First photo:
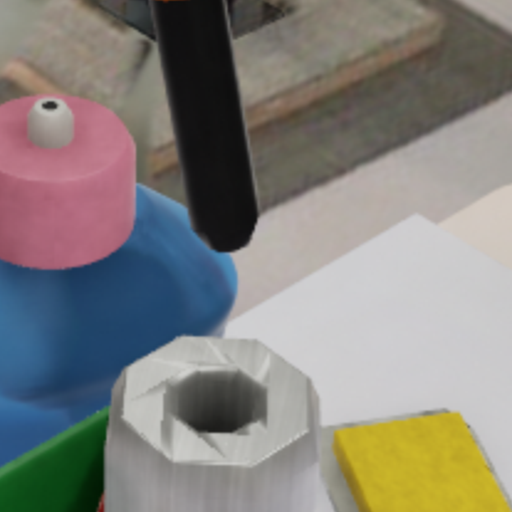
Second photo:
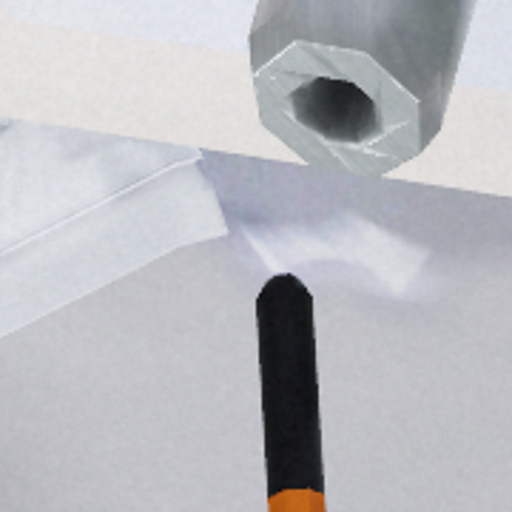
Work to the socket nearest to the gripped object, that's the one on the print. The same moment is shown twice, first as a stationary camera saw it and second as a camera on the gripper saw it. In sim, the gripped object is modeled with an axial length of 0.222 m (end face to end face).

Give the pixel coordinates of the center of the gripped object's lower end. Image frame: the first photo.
(230, 245)
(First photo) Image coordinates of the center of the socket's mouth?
(216, 397)
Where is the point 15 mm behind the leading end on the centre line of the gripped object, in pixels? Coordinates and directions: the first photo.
(206, 110)
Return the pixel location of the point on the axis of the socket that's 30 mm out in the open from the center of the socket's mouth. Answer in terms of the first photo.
(228, 179)
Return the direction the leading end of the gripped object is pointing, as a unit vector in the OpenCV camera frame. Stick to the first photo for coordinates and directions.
[0.15, 0.90, 0.41]
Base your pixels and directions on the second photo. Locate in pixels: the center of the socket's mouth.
(337, 114)
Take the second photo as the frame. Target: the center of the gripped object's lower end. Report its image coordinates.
(282, 282)
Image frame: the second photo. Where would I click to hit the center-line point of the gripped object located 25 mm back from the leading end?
(295, 481)
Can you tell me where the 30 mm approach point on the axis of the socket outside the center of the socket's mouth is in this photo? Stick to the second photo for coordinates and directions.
(272, 345)
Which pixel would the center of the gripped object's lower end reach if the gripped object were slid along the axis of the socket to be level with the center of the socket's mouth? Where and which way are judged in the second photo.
(330, 113)
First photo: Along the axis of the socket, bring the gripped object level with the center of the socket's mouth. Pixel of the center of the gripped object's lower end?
(221, 401)
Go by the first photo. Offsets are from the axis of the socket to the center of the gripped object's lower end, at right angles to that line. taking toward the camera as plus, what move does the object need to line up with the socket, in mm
-1 mm
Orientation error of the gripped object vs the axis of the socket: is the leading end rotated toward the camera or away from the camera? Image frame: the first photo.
toward
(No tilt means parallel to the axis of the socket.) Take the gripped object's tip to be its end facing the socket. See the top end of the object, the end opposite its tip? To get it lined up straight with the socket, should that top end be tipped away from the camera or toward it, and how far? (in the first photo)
Toward the camera, 15 degrees.
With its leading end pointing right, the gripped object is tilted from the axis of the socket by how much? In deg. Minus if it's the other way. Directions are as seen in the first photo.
+12
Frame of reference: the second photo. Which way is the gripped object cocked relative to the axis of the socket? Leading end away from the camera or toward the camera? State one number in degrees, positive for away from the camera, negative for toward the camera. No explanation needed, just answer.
+4
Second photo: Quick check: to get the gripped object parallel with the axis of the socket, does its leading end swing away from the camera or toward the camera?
toward
